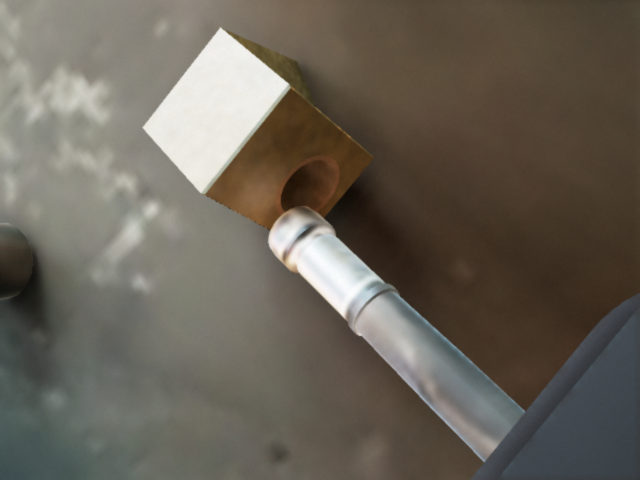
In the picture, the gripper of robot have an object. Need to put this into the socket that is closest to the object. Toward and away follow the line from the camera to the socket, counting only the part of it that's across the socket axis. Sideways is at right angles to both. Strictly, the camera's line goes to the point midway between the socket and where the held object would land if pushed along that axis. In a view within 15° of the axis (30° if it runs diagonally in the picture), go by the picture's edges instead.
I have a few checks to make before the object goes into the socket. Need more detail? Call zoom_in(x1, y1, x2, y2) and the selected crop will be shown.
zoom_in(180, 120, 460, 400)
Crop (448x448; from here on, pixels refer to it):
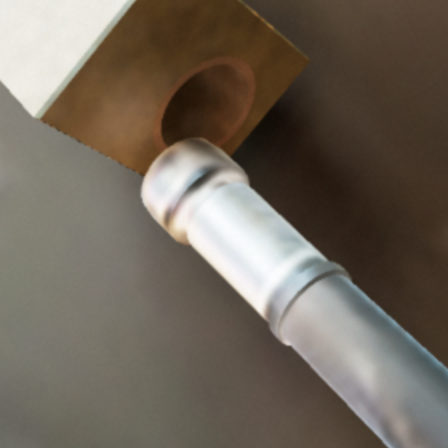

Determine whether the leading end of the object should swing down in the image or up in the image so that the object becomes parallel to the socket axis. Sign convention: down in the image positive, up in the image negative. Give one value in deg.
-1

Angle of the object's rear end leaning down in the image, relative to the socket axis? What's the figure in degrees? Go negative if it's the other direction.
-1

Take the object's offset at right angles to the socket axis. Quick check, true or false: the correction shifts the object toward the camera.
False

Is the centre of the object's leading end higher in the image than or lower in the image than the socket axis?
lower

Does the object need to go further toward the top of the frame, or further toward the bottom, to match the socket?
Further toward the top
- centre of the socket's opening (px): [205, 110]
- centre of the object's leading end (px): [175, 171]
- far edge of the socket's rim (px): [227, 133]
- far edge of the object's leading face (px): [195, 190]
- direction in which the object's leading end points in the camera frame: [-0.59, -0.56, 0.58]
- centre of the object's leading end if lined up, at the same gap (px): [232, 135]
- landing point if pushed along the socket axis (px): [148, 144]
